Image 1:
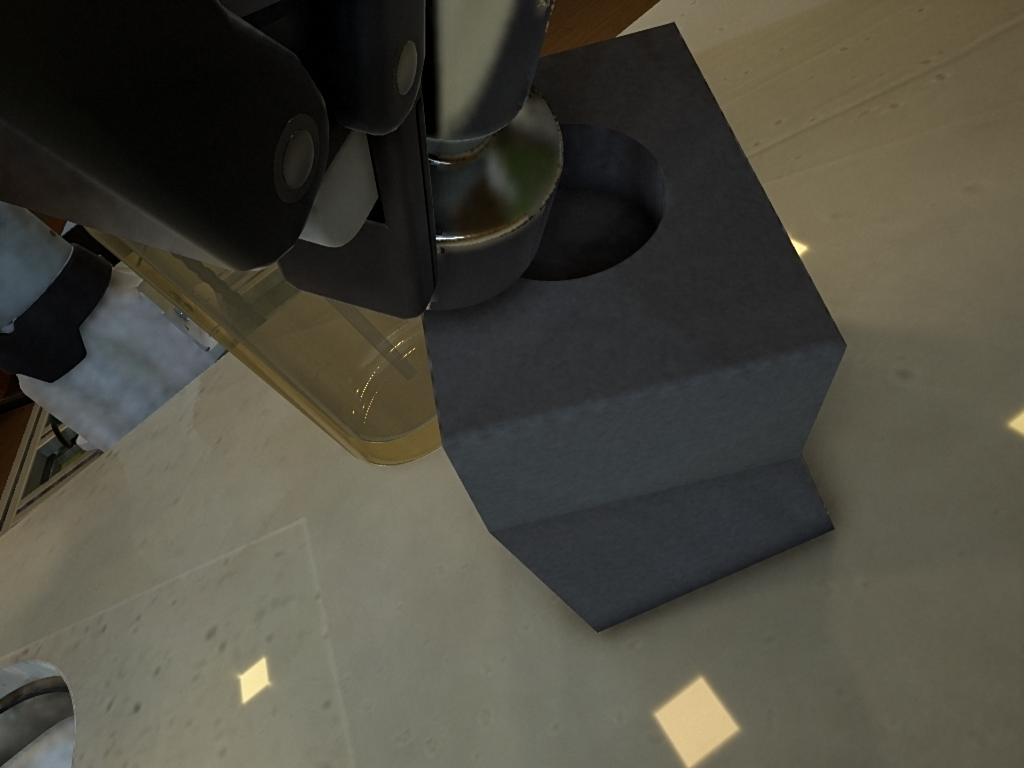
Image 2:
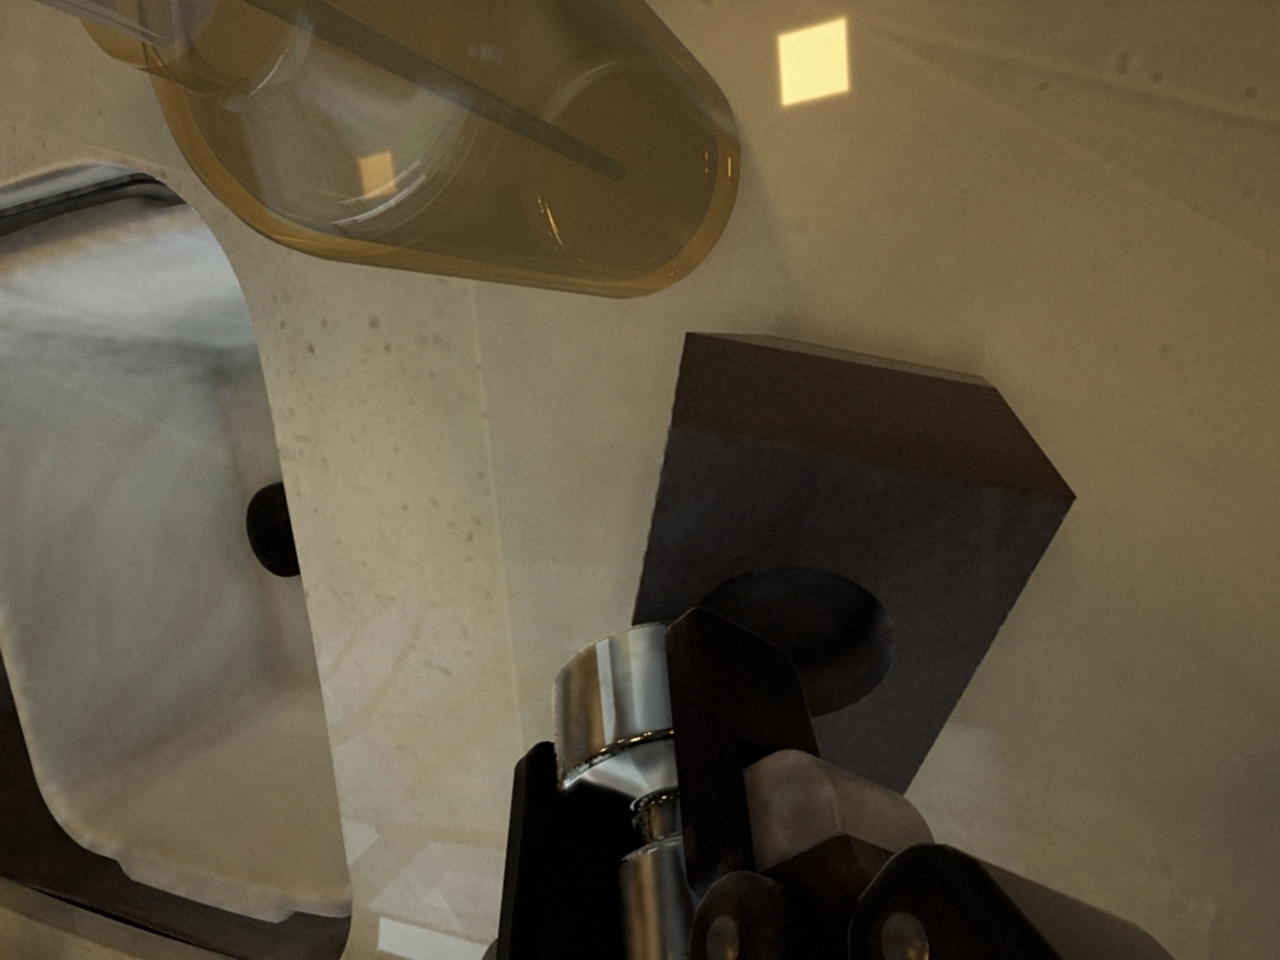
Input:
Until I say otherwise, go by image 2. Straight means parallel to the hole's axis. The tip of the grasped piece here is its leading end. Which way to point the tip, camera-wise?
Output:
Away from the camera.
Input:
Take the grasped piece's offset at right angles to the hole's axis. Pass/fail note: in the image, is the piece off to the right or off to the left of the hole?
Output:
Off to the left
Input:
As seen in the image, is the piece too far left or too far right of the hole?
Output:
Too far left
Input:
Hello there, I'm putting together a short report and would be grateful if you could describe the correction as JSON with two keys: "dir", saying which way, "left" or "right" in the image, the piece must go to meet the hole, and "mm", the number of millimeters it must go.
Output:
{"dir": "right", "mm": 22.3}
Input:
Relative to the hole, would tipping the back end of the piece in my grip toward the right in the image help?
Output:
No
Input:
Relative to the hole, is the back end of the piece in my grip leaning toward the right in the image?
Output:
Yes
